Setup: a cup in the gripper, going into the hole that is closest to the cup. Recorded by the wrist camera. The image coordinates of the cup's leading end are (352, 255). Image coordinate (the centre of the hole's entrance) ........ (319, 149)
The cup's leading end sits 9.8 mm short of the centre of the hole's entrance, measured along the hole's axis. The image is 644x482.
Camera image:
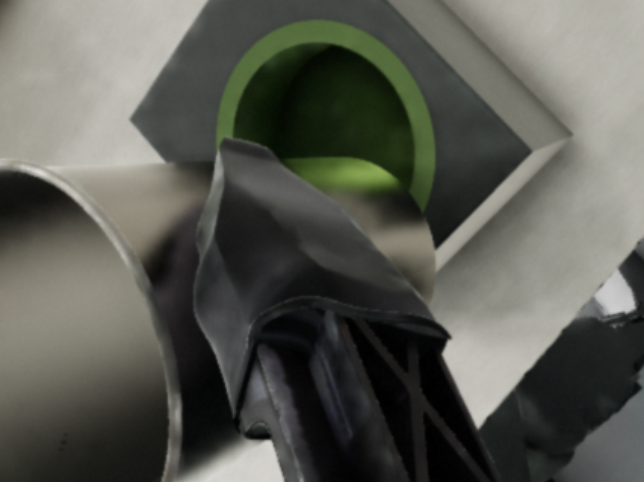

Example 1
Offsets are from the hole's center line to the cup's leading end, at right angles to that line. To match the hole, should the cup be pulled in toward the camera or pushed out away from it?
Pushed out
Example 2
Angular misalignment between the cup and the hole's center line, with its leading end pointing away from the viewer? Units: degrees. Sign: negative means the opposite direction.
-6.0
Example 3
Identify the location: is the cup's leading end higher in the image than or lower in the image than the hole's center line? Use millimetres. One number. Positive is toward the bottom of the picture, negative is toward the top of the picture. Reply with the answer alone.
25
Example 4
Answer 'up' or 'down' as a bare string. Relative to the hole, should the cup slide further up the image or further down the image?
up
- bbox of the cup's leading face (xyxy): [275, 156, 439, 352]
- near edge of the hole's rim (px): (408, 115)
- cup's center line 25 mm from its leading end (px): (279, 280)
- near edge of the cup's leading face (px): (433, 231)
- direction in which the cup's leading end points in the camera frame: [0.56, -0.17, 0.81]
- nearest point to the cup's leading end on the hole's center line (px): (296, 155)
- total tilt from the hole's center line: 6.8°
